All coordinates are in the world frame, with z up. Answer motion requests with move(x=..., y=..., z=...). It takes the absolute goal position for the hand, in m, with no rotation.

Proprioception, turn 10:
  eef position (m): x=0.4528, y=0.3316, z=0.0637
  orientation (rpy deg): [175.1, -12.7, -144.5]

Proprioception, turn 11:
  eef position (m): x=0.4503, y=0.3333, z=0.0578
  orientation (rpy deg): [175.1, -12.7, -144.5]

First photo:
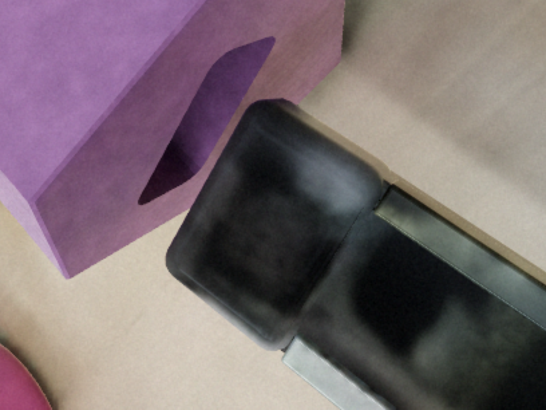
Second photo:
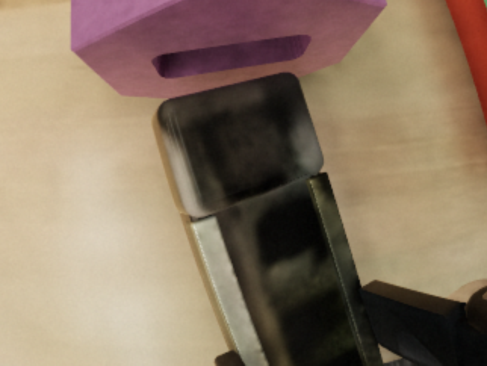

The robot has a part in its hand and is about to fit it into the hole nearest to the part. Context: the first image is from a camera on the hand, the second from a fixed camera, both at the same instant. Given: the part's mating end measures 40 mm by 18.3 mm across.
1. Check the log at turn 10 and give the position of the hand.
x=0.4528, y=0.3316, z=0.0637
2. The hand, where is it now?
x=0.4503, y=0.3333, z=0.0578
